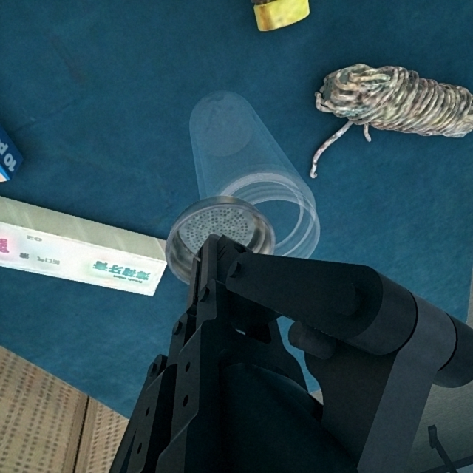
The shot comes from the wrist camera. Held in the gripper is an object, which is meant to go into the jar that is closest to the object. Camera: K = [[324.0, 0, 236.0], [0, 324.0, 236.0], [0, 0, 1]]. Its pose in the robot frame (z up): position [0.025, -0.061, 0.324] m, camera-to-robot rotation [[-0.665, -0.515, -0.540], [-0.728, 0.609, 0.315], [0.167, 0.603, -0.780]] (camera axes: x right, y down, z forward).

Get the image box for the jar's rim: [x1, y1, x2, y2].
[220, 200, 316, 278]

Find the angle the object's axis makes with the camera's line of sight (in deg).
38 degrees

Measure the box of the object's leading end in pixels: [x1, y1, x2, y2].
[173, 194, 259, 264]

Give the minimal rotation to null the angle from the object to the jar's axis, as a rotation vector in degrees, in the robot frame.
[-1, 1, 0]

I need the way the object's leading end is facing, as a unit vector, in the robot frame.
[0.02, 0.01, -1.00]

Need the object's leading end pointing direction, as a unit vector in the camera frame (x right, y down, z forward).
[-0.18, -0.61, 0.77]

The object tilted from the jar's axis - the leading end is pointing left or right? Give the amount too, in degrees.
left, 1 degree

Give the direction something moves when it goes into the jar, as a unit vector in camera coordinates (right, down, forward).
[-0.17, -0.60, 0.78]

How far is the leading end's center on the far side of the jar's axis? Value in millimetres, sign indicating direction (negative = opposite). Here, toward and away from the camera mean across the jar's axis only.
-20

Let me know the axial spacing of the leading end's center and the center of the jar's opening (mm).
3 mm

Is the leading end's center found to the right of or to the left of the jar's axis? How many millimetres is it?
left, 24 mm

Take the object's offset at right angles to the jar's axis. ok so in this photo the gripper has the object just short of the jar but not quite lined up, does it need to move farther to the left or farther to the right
farther to the right

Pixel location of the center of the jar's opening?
[269, 242]

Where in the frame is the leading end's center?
[217, 231]

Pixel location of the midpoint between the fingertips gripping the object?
[221, 261]

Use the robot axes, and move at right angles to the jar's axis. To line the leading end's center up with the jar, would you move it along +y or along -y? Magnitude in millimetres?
-y, 12 mm

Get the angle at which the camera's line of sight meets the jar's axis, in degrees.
42 degrees

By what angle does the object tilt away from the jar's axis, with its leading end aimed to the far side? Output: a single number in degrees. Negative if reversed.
-1

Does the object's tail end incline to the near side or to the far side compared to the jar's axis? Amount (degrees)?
far side, 1 degree

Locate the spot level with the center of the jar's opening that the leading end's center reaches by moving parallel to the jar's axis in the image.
[216, 228]
